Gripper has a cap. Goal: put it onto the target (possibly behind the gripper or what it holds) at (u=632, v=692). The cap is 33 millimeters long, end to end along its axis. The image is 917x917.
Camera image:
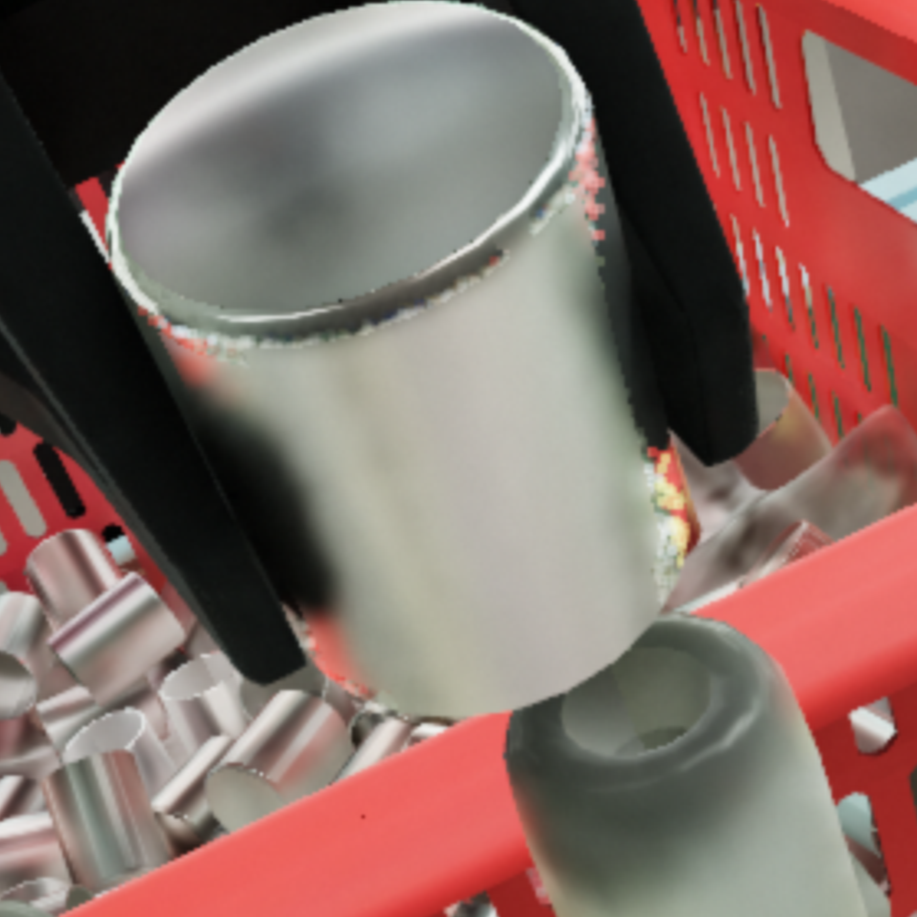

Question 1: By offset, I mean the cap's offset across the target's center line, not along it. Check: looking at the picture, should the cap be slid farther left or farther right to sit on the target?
Farther right
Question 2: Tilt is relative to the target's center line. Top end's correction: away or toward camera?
away
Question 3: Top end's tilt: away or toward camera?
toward
